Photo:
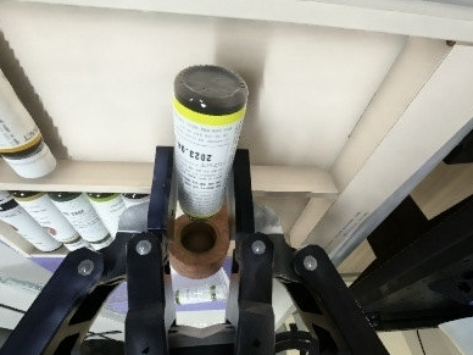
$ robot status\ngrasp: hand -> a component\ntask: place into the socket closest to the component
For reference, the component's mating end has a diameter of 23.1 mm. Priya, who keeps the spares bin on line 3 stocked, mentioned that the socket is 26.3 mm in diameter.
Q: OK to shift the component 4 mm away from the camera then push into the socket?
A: No. Swing the component's tail end 4° away from the camera, pivoting on its leading end. Then make that move, and guide it straight in.
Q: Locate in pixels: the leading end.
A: [199, 210]
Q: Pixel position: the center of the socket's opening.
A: [198, 236]
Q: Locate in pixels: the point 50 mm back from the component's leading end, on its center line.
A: [206, 136]
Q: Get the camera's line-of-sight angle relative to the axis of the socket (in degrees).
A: 32°
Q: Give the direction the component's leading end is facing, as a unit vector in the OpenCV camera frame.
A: [-0.12, 0.52, 0.84]
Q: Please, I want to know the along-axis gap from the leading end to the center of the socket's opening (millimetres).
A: 34 mm
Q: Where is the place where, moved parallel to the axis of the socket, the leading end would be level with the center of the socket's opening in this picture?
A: [197, 241]
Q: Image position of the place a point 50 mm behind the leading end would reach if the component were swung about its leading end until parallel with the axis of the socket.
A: [205, 130]
